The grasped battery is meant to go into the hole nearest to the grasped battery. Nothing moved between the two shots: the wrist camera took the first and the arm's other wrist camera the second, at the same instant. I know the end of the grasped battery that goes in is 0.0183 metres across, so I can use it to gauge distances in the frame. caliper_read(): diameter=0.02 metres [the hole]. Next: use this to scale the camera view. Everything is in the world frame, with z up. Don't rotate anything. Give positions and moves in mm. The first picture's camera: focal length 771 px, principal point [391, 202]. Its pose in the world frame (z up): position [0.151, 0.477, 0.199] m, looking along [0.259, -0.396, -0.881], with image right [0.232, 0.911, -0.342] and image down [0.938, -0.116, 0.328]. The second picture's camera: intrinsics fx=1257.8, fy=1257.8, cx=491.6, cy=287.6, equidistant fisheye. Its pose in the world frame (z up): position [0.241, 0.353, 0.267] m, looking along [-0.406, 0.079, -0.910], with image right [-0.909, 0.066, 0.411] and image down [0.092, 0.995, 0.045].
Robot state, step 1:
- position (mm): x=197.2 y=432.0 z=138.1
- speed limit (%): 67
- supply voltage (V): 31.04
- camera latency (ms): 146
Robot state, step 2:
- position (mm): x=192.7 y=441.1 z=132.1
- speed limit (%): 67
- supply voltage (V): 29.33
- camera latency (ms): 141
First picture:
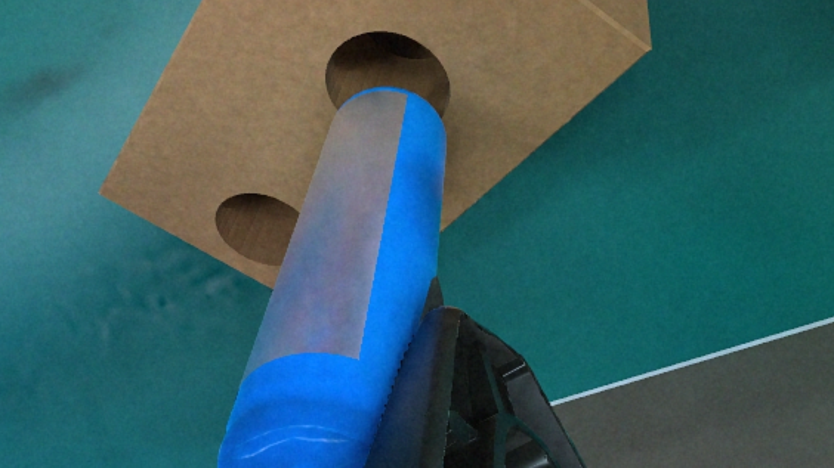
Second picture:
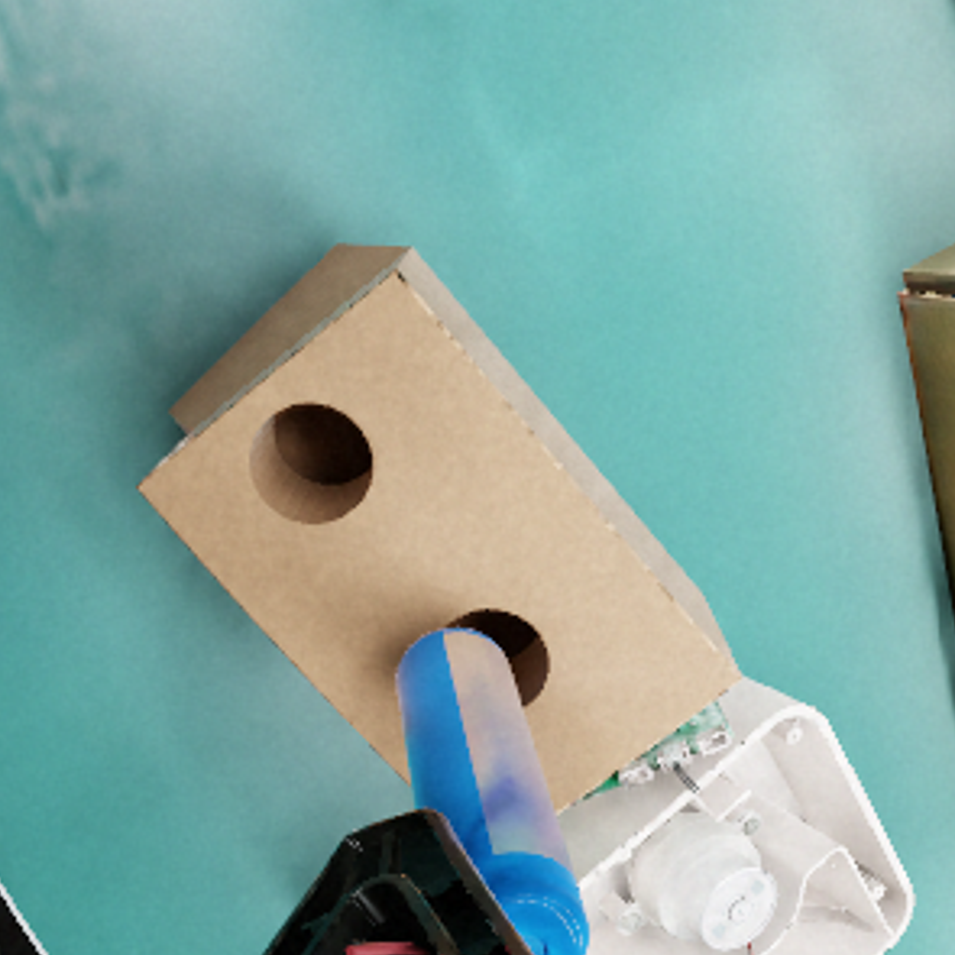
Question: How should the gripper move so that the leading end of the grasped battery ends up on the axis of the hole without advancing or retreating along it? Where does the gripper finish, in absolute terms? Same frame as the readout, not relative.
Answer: x=187.3 y=442.1 z=134.5
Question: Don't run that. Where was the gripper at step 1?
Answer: x=197.2 y=432.0 z=138.1
